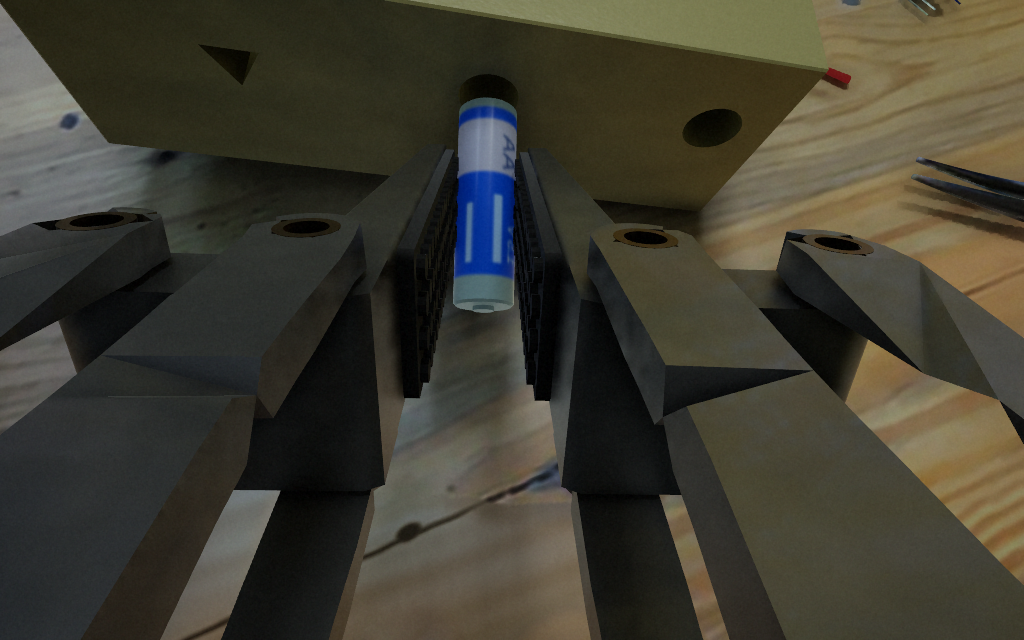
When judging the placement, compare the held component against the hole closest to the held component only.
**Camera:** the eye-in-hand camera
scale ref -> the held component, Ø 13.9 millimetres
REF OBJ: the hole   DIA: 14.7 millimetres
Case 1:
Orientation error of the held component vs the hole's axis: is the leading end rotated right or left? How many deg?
Left, 1 deg

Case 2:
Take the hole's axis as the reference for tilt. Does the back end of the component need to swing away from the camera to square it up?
No

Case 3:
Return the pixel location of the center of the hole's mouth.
(488, 97)

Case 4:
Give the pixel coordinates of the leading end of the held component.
(488, 111)

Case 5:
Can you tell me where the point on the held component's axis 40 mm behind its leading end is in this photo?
(484, 272)

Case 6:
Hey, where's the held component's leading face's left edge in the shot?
(459, 110)

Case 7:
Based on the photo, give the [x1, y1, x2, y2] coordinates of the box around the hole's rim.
[458, 74, 518, 118]

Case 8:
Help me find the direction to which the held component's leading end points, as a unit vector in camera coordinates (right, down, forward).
[0.02, -0.99, 0.15]

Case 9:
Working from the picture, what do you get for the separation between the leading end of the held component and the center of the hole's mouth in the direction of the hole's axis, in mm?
4.0 mm
